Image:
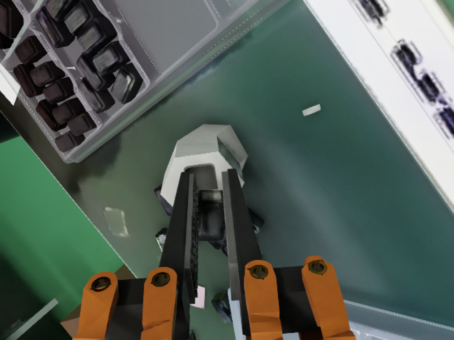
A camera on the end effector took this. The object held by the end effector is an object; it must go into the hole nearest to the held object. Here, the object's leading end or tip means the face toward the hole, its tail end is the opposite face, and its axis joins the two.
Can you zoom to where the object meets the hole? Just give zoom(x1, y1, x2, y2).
zoom(160, 130, 280, 250)
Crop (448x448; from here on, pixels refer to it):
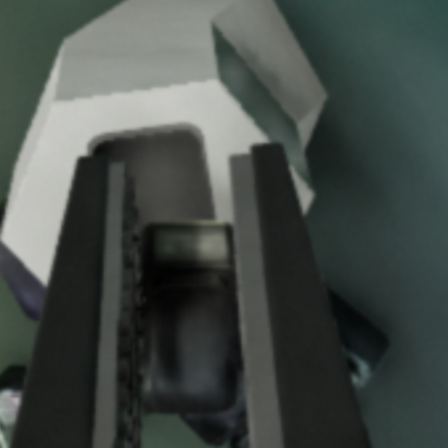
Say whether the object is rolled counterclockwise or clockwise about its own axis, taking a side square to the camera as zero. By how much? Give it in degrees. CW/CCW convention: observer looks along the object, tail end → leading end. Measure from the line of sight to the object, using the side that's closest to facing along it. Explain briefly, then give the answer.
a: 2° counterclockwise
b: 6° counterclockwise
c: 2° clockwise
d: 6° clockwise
Across its leading end, its midline runs from [138, 294] to [235, 293]
Square to the camera, that would run from [138, 295] to [235, 292]
So it's rolled about 2° clockwise
Final answer: c
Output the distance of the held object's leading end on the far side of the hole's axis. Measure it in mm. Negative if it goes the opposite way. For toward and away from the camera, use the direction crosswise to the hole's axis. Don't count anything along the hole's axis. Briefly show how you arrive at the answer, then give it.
Leading end at [187, 294], hole at [157, 218]
Gap along the axis ≈ 16.8 mm
Pushed straight in, it lands at [184, 239]
Its miss has a component of 22.2 px away from the camera
Scale that way ≈ 5.5 px/mm
Offset = 22.2 / 5.5 = 4.0 mm
Final answer: 4.0
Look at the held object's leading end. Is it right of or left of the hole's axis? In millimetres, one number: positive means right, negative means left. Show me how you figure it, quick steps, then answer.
Leading end at [187, 294], hole at [157, 218]
Gap along the axis ≈ 16.8 mm
Pushed straight in, it lands at [184, 239]
Its miss has a component of 25.7 px right
Scale that way ≈ 6.25 px/mm
Offset = 25.7 / 6.25 = 4.1 mm
Final answer: 4.1
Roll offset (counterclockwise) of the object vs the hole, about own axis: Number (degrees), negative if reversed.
-9
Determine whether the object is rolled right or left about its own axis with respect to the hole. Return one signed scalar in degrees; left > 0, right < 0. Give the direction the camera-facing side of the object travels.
-9
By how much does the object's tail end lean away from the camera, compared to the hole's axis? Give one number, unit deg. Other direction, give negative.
7
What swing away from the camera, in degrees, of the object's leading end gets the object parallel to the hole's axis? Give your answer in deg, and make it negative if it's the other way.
7
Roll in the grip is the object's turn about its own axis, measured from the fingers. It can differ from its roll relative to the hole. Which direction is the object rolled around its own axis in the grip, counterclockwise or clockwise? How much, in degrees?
Clockwise, 5°
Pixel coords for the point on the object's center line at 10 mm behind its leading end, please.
[188, 337]
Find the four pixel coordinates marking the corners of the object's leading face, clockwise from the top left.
[138, 219], [239, 219], [232, 363], [139, 363]
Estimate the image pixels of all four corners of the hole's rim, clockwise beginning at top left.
[89, 142], [197, 127], [222, 290], [120, 304]
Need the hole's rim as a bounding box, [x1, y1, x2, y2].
[89, 127, 222, 304]
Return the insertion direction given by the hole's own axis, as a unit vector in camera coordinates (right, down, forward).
[-0.07, -0.42, 0.91]
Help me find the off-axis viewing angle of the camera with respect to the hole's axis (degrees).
28°
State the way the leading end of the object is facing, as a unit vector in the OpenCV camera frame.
[-0.06, -0.52, 0.85]
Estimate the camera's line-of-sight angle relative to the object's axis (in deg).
38°
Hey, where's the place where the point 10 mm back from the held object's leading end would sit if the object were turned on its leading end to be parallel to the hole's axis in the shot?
[189, 330]
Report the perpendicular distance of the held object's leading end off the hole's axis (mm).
5.8 mm
